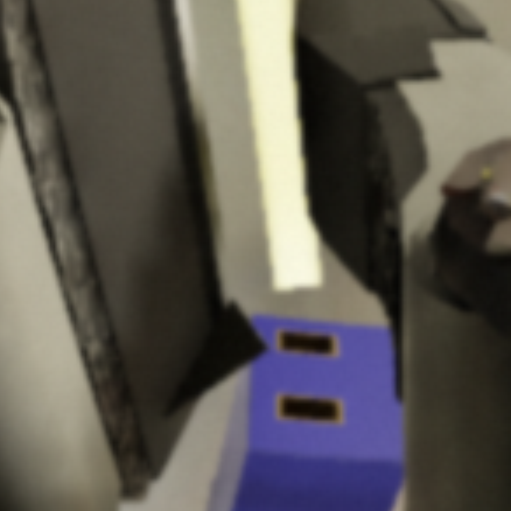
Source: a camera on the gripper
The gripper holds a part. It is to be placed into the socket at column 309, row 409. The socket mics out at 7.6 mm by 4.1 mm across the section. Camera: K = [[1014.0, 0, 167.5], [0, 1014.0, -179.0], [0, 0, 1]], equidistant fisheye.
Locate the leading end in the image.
(297, 281)
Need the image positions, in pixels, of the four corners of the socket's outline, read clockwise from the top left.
(280, 395), (337, 401), (339, 422), (280, 416)
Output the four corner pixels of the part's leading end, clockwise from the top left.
(274, 279), (320, 273), (321, 284), (275, 289)
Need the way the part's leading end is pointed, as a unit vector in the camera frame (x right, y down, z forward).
[0.15, 0.95, 0.28]
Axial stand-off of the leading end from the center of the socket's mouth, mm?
21.5 mm
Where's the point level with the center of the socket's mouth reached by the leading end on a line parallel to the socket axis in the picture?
(267, 406)
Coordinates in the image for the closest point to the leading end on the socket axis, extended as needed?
(343, 284)
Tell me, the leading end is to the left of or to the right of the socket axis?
left
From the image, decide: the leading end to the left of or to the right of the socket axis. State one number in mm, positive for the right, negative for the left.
-5.4
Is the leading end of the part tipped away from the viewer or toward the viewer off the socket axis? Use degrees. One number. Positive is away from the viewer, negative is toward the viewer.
8
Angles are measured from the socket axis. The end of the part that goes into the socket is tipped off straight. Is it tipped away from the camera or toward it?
away
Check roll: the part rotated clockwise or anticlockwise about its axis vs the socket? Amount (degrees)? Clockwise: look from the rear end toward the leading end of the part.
Unclear from this view: somewhere between 17° clockwise and 14° anticlockwise. A closer look or another angle would help.
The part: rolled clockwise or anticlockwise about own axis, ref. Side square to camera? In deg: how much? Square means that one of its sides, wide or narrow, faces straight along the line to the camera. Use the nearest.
Hard to tell from this view: somewhere between 10° clockwise and 21° anticlockwise. A closer look or another angle would help.
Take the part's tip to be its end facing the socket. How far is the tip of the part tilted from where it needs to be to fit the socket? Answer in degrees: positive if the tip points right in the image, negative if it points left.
+14°
